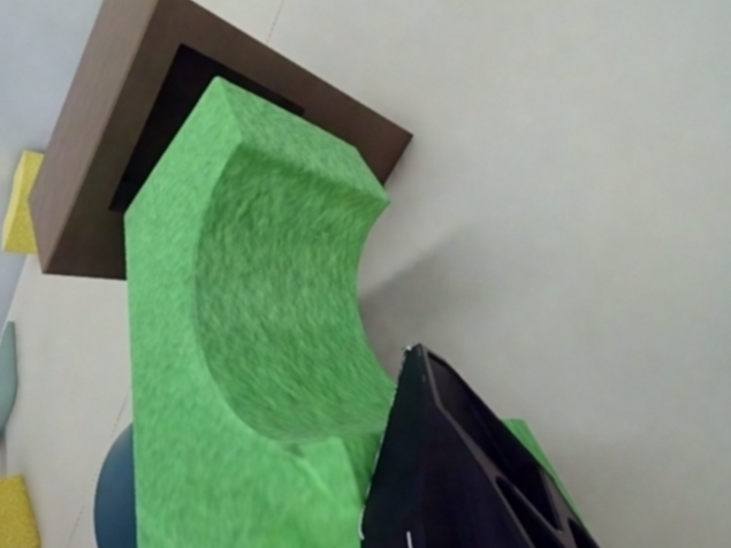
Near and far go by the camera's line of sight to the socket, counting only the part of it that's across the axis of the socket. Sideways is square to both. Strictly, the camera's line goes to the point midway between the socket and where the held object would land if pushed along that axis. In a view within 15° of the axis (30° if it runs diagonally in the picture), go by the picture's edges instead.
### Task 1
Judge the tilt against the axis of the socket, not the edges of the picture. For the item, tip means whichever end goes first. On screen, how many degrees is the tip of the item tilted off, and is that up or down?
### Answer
21°, up
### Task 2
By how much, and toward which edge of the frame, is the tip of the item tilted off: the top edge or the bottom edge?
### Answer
21° toward the top edge
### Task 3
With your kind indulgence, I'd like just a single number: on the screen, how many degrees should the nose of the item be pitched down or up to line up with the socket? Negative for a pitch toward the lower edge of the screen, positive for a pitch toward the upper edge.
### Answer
-21°
